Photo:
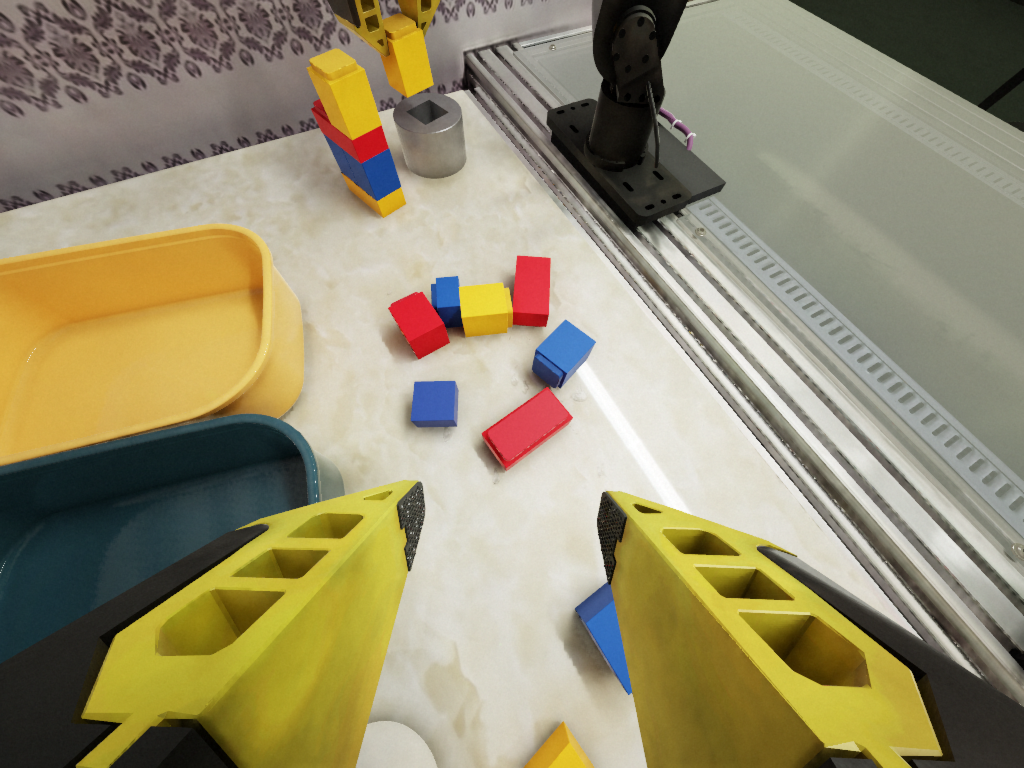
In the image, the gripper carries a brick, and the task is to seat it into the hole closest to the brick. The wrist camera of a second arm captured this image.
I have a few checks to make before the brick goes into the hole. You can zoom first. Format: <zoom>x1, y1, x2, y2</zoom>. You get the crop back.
<zoom>330, 10, 480, 160</zoom>
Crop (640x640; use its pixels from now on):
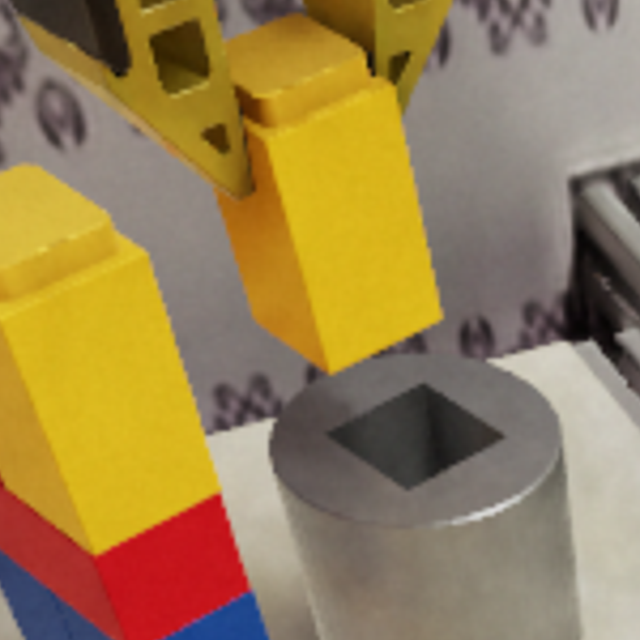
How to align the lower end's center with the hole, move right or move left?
Right
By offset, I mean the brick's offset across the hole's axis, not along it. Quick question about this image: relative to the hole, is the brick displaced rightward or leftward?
It's displaced leftward.
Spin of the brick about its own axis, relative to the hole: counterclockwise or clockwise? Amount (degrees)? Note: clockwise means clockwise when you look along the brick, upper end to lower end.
Clockwise, 4 degrees
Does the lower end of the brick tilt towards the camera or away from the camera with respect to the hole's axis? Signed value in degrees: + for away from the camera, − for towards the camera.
-1
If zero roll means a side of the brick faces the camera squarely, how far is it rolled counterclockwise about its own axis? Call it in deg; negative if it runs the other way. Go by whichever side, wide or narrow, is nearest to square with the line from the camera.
26
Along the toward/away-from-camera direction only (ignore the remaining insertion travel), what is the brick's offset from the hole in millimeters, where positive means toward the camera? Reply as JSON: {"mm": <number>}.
{"mm": 3.6}
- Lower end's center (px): (348, 320)
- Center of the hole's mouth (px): (415, 435)
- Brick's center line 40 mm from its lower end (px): (284, 74)
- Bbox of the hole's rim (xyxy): [323, 382, 507, 491]
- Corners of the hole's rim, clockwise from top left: (323, 433), (423, 382), (507, 436), (407, 491)
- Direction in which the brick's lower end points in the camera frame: [0.04, 0.39, 0.92]
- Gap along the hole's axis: 25.4 mm
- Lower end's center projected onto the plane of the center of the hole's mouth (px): (375, 448)
